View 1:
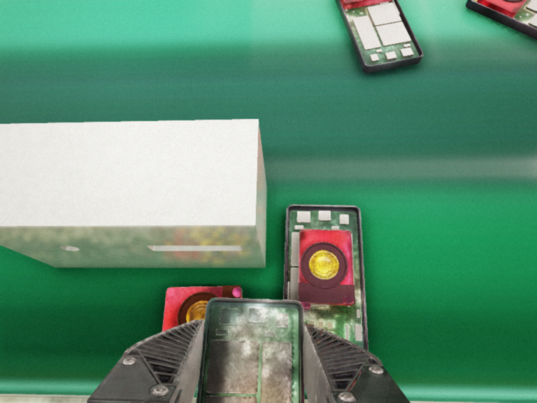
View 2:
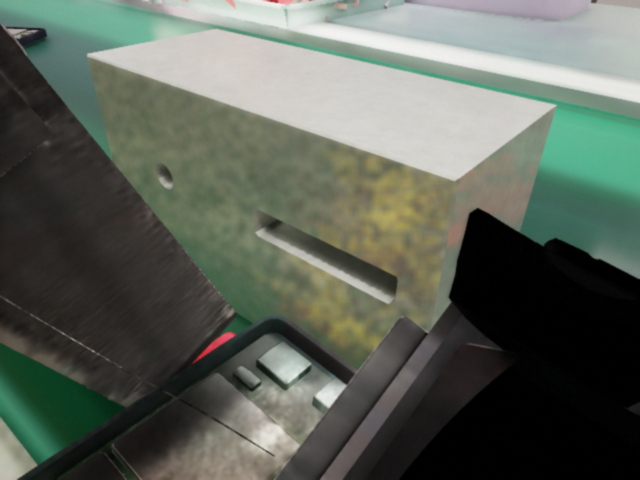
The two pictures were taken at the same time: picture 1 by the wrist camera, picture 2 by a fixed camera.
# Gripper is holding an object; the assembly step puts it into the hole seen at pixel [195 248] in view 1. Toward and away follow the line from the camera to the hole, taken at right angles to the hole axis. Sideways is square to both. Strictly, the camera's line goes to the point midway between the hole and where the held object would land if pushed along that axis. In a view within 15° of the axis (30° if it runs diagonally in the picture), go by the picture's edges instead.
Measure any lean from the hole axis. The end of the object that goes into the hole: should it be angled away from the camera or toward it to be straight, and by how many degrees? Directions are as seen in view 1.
Toward the camera, 2.9°

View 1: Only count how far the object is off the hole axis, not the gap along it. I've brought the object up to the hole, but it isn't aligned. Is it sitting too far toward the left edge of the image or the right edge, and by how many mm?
The right edge, 33.7 mm

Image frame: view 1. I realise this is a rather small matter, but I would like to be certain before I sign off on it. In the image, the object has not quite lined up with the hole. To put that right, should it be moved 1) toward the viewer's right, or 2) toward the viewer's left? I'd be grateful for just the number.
2
